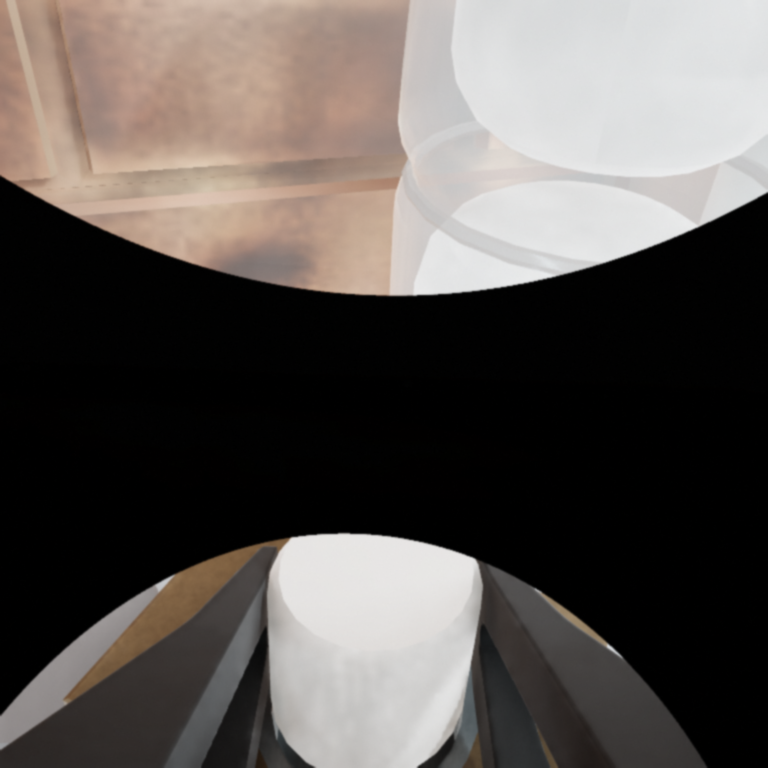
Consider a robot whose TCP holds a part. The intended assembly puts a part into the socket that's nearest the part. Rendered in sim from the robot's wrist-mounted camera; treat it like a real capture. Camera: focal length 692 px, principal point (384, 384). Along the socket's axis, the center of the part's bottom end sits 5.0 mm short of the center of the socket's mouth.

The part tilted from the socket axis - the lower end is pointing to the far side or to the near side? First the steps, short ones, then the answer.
Lower end at (369, 679)
20 mm back along its center line: (374, 605)
If it were straight, that would be at (373, 616)
The difference has a component of 11.8 px to the far side
At about 5.08 px/mm, that's 11.8 / 5.08 = 2.3 mm
Its tail end leans asin(2.3 / 20) = 7° that way, so its lower end points to the near side
Answer: near side
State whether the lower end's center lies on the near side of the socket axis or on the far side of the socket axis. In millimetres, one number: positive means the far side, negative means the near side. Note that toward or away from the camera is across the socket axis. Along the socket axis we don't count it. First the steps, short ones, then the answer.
Lower end at (369, 679), socket at (369, 692)
Gap along the axis ≈ 5.0 mm
Pushed straight in, it lands at (368, 693)
Its miss has a component of 1.3 px to the near side
Scale that way ≈ 5.02 px/mm
Offset = 1.3 / 5.02 = 0.3 mm
Answer: -0.3
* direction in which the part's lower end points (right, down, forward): [-0.05, 0.86, 0.51]
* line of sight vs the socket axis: 29°
